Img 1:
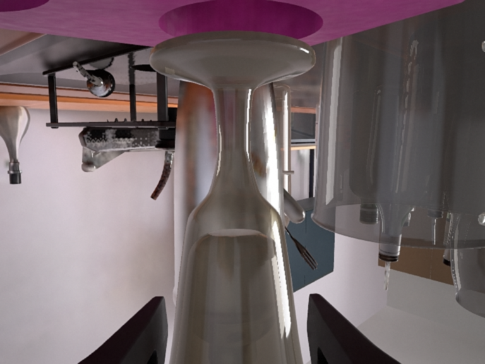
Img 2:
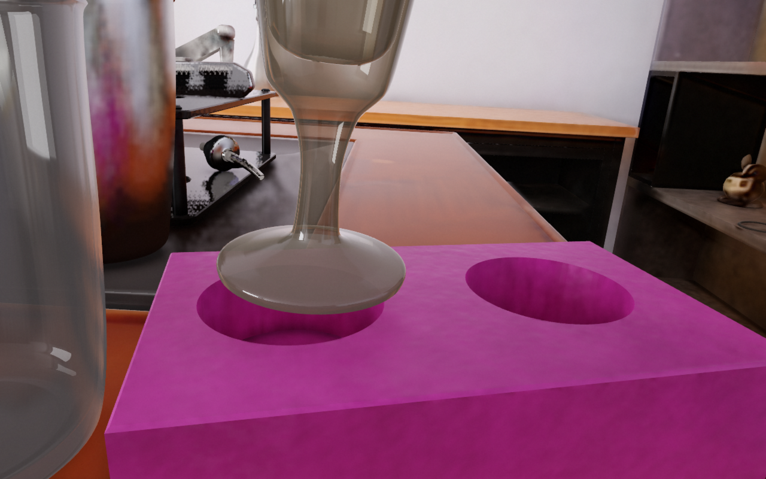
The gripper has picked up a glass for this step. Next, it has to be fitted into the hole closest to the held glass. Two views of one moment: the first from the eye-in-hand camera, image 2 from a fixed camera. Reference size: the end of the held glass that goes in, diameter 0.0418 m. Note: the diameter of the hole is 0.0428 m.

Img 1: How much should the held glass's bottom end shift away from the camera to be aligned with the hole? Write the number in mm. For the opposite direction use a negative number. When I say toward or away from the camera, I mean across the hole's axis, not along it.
4.6
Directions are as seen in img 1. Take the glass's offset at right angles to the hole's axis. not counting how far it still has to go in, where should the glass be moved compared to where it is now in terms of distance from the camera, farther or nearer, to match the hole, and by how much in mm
farther, 4.6 mm
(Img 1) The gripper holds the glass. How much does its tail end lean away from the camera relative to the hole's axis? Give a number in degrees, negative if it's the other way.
-4
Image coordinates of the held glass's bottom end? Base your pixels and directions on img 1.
[232, 58]
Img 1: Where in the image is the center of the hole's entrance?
[240, 27]
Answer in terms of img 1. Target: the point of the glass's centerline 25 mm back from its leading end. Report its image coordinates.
[233, 156]
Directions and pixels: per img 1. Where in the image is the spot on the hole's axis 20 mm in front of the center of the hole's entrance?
[241, 104]
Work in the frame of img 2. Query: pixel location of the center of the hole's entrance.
[293, 298]
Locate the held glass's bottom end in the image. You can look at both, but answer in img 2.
[313, 267]
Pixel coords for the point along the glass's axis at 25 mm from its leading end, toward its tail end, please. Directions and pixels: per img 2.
[319, 159]
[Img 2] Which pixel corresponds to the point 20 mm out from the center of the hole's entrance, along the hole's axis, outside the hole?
[293, 216]
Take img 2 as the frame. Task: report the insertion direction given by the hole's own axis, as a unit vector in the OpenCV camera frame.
[-0.06, 0.95, 0.32]
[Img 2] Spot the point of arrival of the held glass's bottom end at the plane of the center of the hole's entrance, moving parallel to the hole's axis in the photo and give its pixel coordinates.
[312, 303]
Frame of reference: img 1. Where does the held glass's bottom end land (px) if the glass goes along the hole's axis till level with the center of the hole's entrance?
[232, 22]
